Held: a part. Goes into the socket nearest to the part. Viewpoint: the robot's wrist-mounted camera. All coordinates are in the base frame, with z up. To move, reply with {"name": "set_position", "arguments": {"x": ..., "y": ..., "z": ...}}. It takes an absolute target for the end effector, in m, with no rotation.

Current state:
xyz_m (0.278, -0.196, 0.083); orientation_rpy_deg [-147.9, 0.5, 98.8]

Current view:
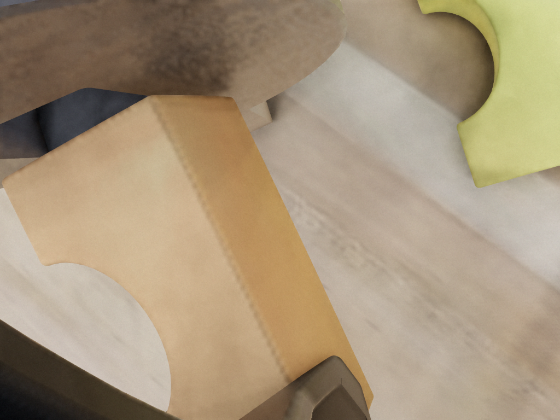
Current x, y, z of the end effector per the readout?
(0.278, -0.196, 0.083)
